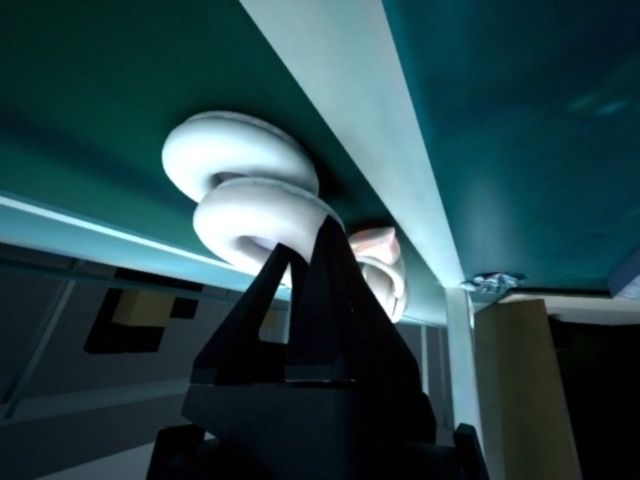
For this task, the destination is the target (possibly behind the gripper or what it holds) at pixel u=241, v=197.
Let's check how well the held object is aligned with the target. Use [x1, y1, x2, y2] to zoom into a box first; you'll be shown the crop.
[90, 30, 430, 370]
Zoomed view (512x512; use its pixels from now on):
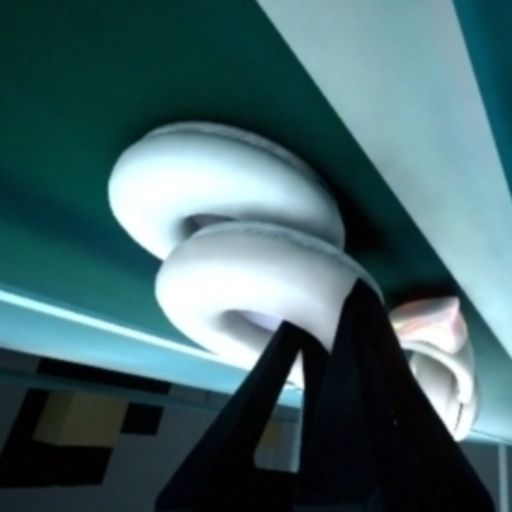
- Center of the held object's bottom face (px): [286, 292]
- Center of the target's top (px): [228, 252]
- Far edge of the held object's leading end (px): [270, 327]
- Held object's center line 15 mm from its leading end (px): [276, 321]
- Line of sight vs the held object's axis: 61°
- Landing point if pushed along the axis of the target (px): [290, 270]

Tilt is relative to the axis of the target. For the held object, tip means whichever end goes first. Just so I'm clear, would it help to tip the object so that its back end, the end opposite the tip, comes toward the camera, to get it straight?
No

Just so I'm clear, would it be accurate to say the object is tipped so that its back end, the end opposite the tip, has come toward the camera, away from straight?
Yes

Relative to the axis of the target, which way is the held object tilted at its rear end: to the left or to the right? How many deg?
Left, 7°

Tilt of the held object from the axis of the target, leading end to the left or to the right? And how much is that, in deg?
Right, 7°

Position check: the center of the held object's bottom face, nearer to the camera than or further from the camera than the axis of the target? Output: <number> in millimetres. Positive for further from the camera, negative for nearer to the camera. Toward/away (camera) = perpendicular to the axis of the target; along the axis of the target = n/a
2

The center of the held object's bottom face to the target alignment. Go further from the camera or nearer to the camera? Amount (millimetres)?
Nearer, 2 mm

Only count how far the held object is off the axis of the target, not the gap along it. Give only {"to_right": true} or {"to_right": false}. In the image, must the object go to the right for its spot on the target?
{"to_right": false}

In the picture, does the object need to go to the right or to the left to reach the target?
It needs to go to the left.
